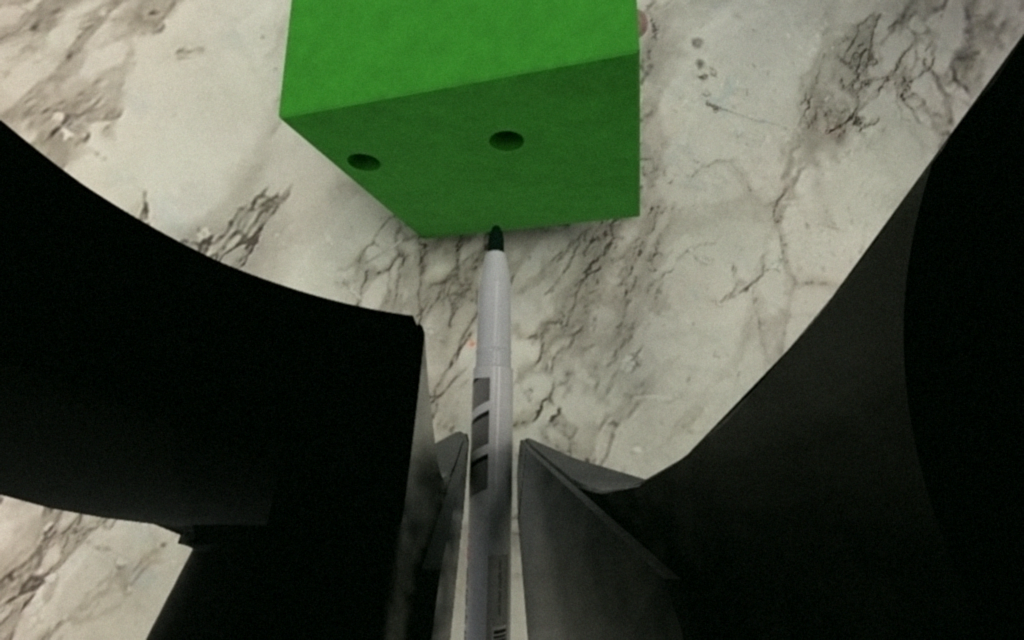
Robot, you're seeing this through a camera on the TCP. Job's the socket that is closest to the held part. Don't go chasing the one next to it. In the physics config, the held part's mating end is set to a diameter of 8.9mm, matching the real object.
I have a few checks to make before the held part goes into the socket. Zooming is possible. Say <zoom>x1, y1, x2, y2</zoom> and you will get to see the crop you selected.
<zoom>350, 50, 590, 290</zoom>
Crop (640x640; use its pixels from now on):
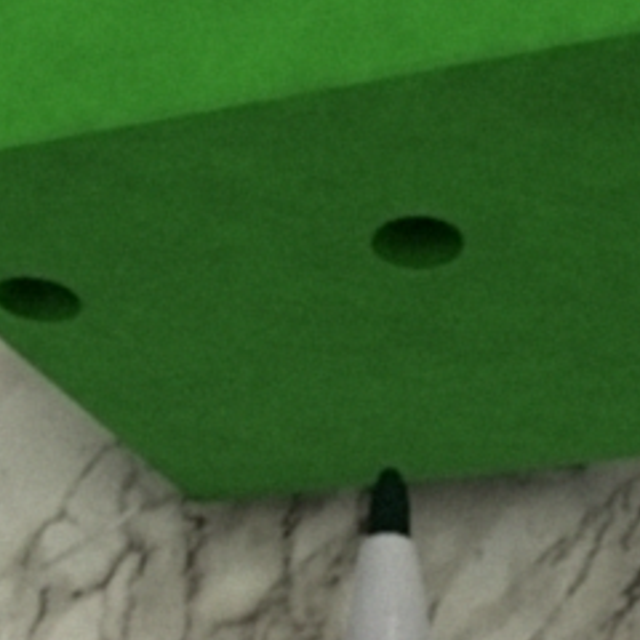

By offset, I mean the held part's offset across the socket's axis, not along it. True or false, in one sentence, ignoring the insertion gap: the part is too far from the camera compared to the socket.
True, it is too far from the camera.

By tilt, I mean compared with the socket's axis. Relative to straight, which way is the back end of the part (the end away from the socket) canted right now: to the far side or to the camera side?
Camera side

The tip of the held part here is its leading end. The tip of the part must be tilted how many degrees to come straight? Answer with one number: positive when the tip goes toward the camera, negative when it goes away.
+3.7°

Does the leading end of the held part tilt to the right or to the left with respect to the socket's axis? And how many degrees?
right, 0.8°

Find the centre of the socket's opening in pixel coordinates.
[417, 243]

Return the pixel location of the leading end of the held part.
[390, 466]

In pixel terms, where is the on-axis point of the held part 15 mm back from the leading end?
[387, 602]

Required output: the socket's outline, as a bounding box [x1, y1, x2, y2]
[370, 215, 464, 269]

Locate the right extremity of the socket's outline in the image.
[464, 244]

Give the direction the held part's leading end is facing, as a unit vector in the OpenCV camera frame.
[0.01, -0.96, 0.27]

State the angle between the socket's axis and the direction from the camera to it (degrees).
57.7°

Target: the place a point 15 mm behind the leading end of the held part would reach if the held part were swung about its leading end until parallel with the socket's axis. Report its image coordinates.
[389, 605]

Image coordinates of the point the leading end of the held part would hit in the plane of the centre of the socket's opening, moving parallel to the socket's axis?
[391, 265]

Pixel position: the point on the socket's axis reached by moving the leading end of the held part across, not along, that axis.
[417, 450]
